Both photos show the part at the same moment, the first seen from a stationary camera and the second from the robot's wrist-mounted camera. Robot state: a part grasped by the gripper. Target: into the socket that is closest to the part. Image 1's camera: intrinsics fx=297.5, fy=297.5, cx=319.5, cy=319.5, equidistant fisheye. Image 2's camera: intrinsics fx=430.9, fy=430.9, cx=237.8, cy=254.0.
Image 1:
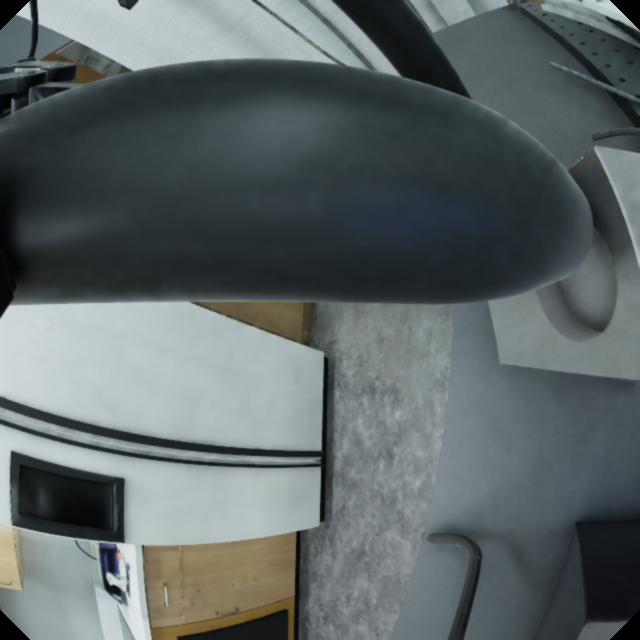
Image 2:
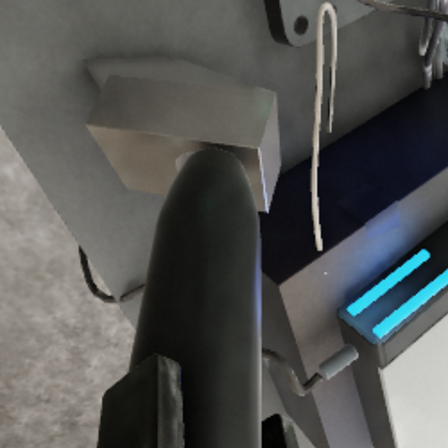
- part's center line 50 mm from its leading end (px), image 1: (360, 186)
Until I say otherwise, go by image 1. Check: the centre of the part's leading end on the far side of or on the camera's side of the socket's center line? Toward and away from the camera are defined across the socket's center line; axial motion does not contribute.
camera's side
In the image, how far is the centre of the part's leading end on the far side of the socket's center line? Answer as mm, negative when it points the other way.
-3
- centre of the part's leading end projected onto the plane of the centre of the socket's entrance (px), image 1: (566, 227)
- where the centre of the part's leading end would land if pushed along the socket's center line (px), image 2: (217, 160)
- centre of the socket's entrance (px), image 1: (569, 278)
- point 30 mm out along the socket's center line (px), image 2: (191, 233)
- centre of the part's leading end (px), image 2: (214, 169)
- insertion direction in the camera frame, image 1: [0.97, -0.21, -0.08]
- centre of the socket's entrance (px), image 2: (211, 175)
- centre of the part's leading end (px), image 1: (554, 229)
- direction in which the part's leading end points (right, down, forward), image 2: [0.03, -0.81, 0.58]
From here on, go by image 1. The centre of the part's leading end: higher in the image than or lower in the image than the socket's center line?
higher
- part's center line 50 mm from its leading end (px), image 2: (205, 268)
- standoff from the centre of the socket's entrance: 5 mm
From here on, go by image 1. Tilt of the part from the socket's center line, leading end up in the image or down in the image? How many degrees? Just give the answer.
down, 13°
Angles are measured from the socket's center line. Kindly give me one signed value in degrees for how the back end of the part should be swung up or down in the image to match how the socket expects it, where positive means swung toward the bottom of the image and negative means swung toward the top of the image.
+13°
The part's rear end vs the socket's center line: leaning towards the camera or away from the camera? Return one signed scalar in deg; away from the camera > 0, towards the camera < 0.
-13
